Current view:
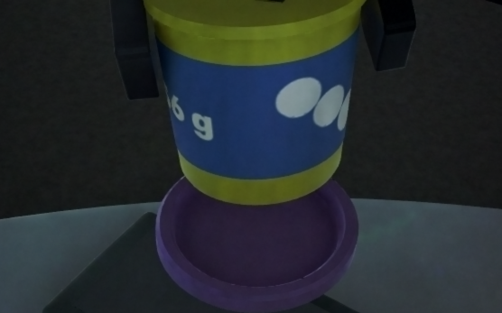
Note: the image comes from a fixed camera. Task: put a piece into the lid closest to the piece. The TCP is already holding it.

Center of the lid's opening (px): (257, 219)
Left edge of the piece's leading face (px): (180, 161)
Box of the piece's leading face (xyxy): [180, 118, 340, 207]
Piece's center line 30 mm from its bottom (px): (256, 45)
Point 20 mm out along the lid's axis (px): (259, 160)
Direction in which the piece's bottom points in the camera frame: [0.04, 0.82, 0.57]
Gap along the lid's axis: 0.0209 m
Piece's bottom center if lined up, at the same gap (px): (259, 158)
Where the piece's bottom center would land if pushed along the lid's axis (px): (258, 220)
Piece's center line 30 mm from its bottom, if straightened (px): (265, 57)

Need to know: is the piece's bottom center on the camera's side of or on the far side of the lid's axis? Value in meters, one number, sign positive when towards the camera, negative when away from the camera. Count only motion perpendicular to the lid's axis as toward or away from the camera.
0.0006

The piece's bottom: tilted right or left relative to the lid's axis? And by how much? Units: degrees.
Right, 4 degrees

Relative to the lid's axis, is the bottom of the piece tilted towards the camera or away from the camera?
Towards

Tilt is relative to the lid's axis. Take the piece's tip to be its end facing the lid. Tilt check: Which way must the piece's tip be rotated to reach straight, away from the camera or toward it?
The tip must be rotated 9° away from the camera.

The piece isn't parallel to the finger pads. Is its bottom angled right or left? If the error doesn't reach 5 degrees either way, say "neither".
neither
